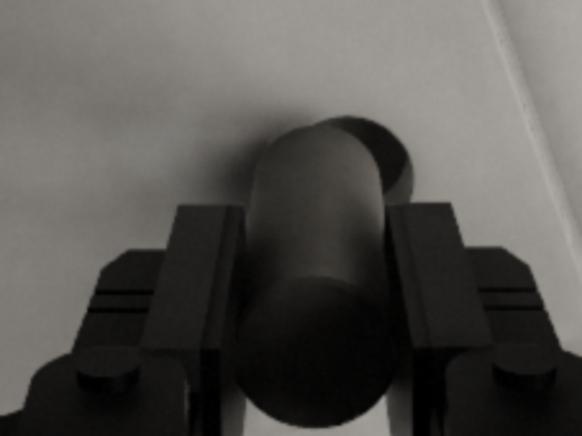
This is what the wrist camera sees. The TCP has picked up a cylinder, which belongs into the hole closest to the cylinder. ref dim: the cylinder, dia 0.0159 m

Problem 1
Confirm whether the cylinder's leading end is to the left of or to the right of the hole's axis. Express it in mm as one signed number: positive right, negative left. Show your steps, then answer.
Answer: Leading end at (317, 184), hole at (346, 180)
Gap along the axis ≈ 2.4 mm
Pushed straight in, it lands at (317, 178)
Its miss has a component of 29.6 px left
Scale that way ≈ 7.83 px/mm
Offset = 29.6 / 7.83 = 3.8 mm
Answer: -3.8

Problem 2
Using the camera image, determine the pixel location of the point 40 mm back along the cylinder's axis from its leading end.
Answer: (314, 315)

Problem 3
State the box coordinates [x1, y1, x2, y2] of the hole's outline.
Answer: [281, 117, 412, 241]

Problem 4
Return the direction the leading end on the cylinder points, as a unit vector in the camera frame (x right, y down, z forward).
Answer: [0.03, -0.29, 0.96]
